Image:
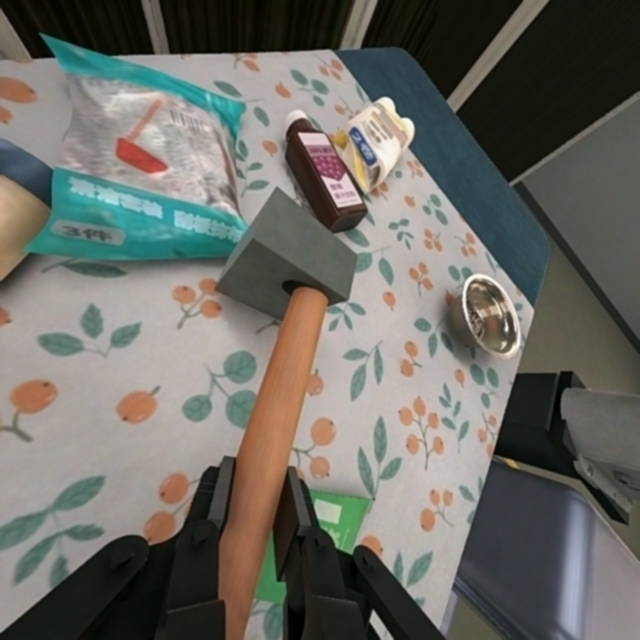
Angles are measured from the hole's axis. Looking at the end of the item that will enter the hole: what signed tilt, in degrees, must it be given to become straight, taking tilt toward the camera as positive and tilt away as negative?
1.9°
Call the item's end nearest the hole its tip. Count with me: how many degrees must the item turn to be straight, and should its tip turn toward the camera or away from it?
1.9 degrees, toward the camera.
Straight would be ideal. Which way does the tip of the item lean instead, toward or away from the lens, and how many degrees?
Away from the lens, 1.9°
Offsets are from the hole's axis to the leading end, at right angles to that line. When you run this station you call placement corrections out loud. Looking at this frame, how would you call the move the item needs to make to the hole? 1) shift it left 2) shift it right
1
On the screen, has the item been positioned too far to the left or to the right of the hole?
It has been positioned too far to the right.
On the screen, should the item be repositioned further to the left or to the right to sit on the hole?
It should be repositioned further to the left.
